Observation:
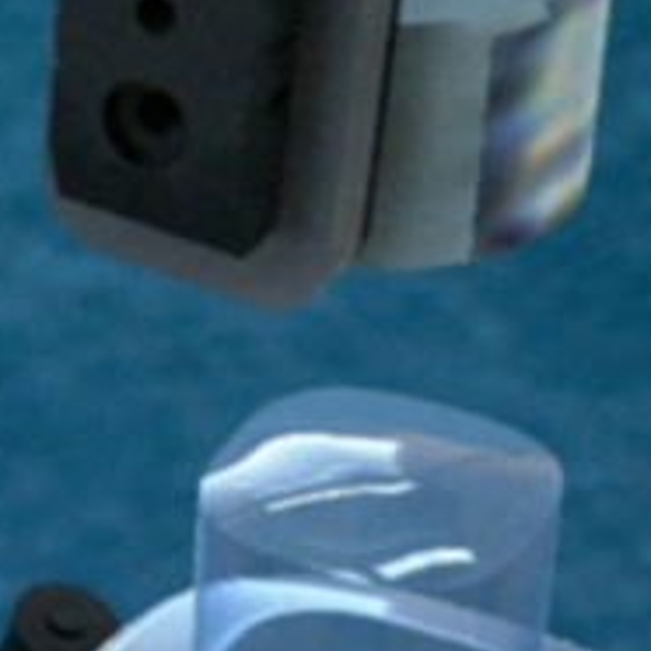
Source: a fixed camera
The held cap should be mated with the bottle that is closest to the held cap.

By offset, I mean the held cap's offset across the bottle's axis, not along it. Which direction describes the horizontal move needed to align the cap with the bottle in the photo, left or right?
Right
